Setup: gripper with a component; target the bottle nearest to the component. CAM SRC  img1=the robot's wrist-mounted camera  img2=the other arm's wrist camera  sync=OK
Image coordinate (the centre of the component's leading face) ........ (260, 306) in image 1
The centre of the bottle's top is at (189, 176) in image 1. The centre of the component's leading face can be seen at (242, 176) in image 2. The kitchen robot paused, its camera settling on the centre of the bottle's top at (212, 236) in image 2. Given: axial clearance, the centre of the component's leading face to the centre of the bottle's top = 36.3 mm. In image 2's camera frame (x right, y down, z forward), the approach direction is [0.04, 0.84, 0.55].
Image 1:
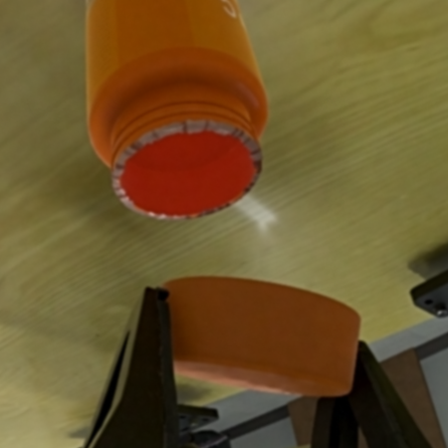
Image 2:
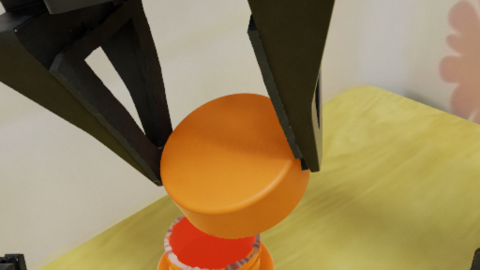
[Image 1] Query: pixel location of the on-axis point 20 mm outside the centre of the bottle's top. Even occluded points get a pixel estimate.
(200, 239)
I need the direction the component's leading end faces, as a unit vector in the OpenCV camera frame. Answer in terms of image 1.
[0.15, -0.96, 0.26]
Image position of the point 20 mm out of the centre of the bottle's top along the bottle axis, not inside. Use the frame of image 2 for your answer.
(209, 199)
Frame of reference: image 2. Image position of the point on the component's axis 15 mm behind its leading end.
(229, 152)
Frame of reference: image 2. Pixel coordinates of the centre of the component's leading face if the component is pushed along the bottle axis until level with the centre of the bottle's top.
(245, 246)
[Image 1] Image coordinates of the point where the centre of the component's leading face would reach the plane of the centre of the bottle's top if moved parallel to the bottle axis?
(233, 191)
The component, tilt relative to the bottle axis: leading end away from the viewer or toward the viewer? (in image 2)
away
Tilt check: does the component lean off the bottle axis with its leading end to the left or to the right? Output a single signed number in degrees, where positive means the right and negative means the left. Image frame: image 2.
18
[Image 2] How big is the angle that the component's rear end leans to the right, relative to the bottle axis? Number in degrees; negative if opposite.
-18
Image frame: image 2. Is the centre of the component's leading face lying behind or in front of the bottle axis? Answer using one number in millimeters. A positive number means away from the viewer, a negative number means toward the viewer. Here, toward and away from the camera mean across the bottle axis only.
-7
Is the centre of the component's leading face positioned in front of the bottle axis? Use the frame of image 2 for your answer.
yes
